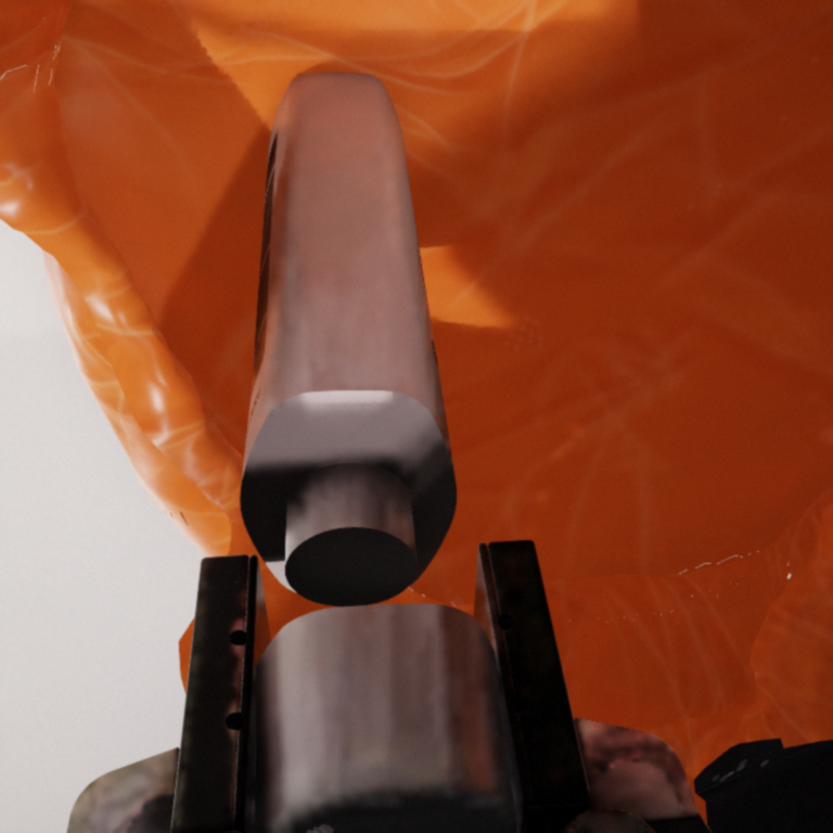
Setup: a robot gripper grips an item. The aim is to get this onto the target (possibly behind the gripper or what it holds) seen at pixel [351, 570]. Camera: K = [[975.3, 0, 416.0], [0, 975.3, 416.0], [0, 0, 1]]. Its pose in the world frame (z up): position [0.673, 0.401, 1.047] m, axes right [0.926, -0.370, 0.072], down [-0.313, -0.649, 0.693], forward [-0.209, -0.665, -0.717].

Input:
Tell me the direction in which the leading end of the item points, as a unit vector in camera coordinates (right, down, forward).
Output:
[-0.08, -0.79, 0.61]
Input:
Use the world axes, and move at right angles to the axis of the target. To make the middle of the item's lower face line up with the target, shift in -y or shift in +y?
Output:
+y
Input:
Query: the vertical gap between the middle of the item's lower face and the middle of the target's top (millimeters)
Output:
16.5
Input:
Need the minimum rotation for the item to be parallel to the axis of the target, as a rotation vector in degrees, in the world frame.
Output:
[-8, 2, 0]
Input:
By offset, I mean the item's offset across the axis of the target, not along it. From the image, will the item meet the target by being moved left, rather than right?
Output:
Yes
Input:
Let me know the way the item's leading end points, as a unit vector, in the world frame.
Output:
[0.04, 0.13, -0.99]
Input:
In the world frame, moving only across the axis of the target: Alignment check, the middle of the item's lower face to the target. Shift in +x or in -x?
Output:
-x
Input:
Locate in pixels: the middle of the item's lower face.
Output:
(375, 687)
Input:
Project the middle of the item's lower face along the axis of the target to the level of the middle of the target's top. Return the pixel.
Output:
(370, 581)
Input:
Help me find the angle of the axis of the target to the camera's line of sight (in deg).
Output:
53
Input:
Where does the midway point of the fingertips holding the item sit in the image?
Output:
(369, 591)
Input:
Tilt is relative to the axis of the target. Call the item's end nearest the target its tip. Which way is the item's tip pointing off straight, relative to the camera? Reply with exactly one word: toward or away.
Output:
toward
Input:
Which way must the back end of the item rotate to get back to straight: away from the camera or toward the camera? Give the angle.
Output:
Toward the camera, 8°
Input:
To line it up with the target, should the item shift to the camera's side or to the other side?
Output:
the camera's side
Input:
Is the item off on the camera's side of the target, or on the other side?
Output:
the other side
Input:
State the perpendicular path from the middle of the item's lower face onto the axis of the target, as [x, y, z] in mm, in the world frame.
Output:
[-1.3, 3.5, 0.0]
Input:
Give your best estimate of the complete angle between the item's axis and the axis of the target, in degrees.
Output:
8
